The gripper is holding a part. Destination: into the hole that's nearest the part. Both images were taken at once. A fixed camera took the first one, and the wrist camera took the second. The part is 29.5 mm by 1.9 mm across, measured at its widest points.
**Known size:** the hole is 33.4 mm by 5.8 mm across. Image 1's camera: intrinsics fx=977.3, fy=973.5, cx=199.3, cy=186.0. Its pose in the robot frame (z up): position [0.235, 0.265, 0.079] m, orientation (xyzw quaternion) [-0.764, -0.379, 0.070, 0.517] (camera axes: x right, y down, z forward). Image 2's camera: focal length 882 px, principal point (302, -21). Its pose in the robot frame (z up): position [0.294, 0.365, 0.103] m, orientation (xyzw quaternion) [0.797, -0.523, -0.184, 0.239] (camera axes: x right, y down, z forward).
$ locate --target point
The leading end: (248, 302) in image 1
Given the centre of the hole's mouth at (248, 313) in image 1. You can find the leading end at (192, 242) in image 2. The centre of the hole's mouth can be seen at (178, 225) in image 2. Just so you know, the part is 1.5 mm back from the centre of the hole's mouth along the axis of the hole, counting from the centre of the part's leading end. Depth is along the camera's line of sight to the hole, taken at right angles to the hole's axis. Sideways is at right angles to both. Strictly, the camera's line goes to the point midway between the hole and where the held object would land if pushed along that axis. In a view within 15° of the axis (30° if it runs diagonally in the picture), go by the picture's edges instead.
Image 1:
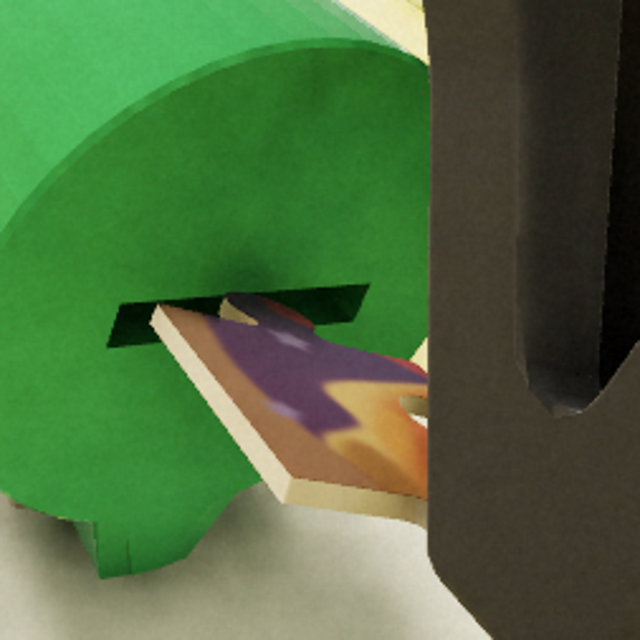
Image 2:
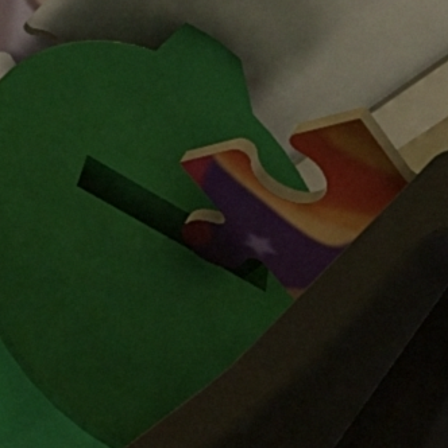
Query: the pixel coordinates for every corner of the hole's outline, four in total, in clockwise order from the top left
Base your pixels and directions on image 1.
(120, 303), (371, 283), (353, 321), (105, 348)

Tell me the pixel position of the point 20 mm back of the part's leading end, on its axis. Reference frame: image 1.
(335, 388)

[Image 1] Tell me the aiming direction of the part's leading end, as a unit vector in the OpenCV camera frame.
[-0.33, -0.27, 0.90]

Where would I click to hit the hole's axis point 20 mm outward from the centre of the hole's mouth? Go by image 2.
(267, 154)

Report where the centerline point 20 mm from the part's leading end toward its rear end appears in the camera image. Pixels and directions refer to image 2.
(299, 225)

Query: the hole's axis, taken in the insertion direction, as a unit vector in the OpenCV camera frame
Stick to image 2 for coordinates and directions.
[-0.66, 0.60, 0.46]

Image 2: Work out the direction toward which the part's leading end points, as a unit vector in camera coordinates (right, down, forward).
[-0.76, 0.29, 0.58]

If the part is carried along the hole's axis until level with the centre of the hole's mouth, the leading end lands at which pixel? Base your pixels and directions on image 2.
(186, 247)

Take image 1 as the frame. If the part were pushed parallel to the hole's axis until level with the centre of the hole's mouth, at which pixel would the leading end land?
(242, 293)

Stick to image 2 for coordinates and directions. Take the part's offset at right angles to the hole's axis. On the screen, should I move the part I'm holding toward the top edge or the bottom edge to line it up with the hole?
top

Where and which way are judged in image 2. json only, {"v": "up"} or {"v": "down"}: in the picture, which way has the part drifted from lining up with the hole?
{"v": "down"}

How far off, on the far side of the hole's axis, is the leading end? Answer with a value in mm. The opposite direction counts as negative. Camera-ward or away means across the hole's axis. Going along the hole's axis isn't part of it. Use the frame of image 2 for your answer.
-1.4

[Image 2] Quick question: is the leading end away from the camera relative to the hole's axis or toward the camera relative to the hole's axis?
toward

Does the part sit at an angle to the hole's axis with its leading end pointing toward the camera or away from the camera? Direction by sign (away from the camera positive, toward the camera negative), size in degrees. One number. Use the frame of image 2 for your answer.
7

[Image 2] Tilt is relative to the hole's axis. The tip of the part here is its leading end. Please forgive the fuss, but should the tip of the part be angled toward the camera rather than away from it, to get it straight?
Yes

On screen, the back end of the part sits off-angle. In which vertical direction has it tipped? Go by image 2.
Down

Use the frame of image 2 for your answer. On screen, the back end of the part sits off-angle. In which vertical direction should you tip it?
Up

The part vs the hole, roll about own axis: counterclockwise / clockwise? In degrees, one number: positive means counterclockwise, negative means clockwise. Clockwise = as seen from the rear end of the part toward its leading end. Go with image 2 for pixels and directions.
-11

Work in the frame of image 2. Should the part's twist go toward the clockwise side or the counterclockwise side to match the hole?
counterclockwise
